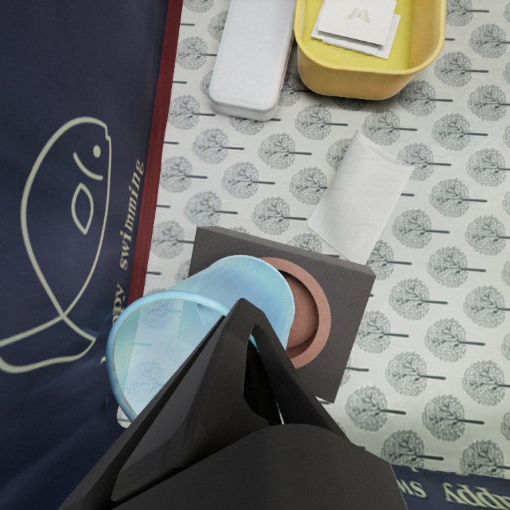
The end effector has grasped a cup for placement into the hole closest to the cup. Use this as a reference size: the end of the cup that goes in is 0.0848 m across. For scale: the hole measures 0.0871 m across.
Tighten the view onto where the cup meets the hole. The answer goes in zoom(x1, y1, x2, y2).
zoom(110, 190, 320, 400)
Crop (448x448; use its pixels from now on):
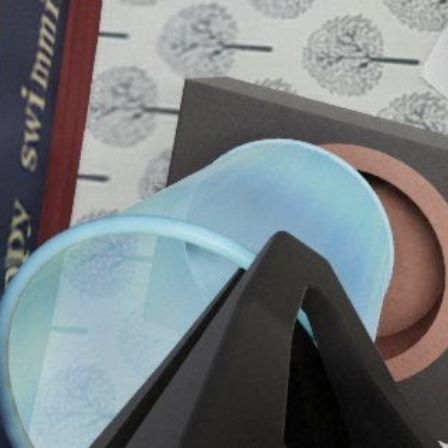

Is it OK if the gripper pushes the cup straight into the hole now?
Not yet. Tilt the cup's tail end 3 degrees left and 4 degrees up in the image, pivoting on its leading end. Move the cup 16.4 mm right and 16.3 mm down in the image. Then slide it straight in.

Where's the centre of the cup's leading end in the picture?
(284, 244)

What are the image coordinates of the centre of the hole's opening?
(340, 268)

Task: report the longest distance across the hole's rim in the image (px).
208 px

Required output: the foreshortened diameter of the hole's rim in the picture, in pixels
187 px

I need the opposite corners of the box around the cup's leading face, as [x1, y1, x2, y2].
[185, 138, 394, 343]

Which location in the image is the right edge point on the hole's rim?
(445, 280)

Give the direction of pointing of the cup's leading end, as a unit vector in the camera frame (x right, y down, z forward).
[0.24, -0.20, 0.95]

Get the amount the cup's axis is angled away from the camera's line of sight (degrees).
28 degrees

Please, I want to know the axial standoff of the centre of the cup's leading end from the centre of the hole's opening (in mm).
24.1 mm

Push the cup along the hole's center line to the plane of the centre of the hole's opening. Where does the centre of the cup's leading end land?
(303, 227)

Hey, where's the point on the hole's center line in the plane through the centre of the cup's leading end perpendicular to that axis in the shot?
(324, 290)
